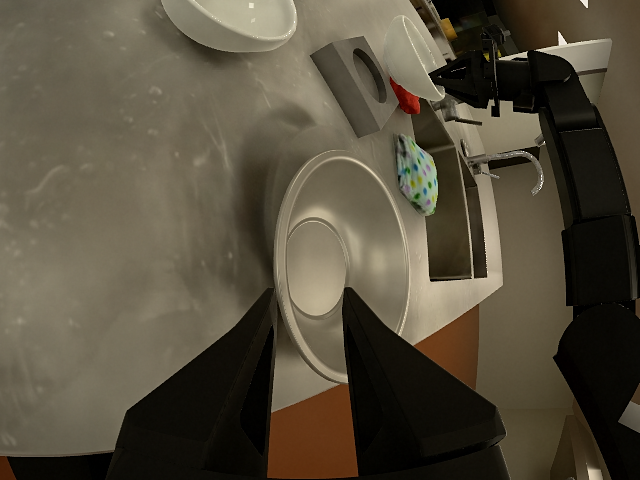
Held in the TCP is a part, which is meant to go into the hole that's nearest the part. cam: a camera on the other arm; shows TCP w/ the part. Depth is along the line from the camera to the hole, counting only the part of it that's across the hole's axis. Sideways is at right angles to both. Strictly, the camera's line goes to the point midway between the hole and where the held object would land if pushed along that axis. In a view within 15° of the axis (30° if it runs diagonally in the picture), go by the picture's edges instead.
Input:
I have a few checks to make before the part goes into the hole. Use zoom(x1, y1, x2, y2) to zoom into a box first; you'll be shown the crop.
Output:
zoom(330, 20, 450, 140)
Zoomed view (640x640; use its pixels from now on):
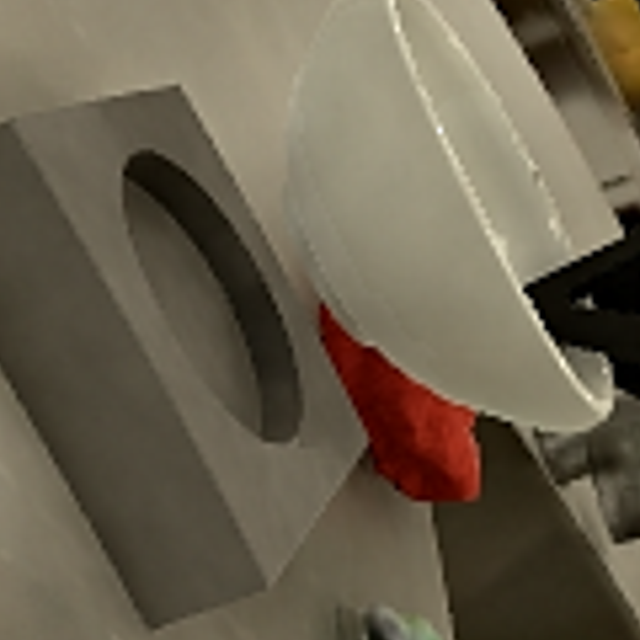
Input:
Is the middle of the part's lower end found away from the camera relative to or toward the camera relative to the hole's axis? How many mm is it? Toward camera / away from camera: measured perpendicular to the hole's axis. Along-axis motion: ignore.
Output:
Unclear from this view: probably between 13.0 mm away and 31.0 mm away. A closer look or another angle would help.
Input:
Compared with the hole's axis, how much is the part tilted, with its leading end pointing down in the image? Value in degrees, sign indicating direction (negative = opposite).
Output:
1
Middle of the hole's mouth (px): x=218, y=294
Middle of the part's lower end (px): x=331, y=262
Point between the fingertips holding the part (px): x=524, y=320
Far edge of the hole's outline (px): x=263, y=276
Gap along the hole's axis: 24.6 mm
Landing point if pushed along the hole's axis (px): x=247, y=297
